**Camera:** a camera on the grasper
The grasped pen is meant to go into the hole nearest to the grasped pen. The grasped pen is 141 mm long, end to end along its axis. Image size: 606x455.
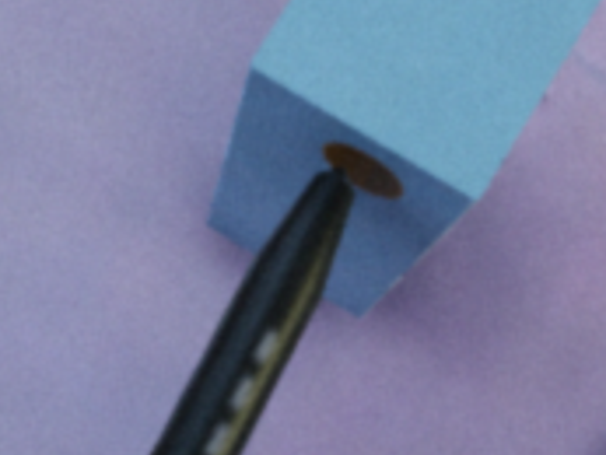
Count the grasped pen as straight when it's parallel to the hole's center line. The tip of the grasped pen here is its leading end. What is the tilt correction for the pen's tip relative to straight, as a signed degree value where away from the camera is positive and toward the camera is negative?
+3°

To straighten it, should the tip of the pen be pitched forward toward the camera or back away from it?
The tip should be pitched back away from the camera.

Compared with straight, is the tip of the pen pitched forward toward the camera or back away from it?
The tip is pitched forward toward the camera.

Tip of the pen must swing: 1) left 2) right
2

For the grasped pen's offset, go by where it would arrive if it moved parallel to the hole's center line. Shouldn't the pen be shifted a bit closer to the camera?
No

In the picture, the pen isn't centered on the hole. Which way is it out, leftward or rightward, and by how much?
Leftward, 2.3 mm

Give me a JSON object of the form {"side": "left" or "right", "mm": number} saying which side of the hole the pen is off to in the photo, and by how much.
{"side": "left", "mm": 2.3}

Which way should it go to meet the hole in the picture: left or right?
Right
